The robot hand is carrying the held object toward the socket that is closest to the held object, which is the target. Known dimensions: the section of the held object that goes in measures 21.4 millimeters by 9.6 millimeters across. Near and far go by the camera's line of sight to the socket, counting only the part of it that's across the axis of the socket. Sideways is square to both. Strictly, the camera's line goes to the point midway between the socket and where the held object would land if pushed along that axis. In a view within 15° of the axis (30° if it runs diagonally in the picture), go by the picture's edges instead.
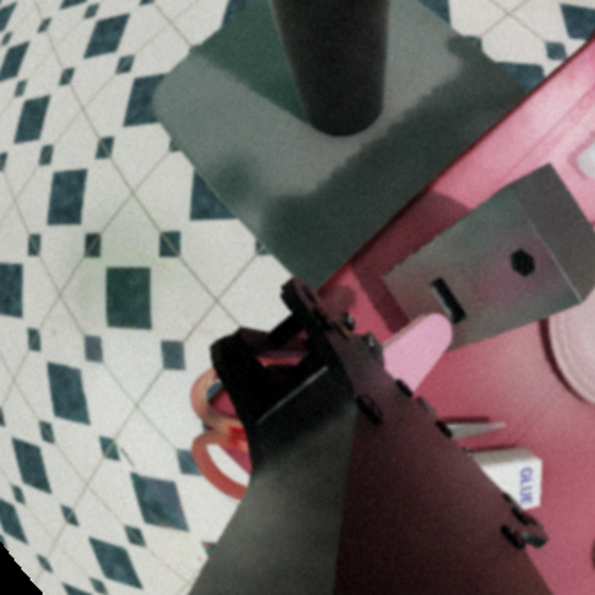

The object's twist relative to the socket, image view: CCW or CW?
CW
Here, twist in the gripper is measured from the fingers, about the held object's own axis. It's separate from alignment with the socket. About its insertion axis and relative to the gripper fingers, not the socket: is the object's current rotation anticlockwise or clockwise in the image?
clockwise
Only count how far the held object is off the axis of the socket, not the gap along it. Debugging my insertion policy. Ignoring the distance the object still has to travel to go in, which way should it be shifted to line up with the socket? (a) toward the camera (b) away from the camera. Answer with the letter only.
b
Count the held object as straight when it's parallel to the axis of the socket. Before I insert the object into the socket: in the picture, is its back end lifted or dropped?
Dropped
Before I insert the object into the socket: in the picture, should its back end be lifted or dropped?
Lifted
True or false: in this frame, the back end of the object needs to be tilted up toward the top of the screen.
True
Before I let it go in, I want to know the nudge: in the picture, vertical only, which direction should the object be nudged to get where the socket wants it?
Up
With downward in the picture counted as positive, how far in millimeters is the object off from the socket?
+6 mm
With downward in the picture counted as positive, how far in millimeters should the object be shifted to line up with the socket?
-6 mm
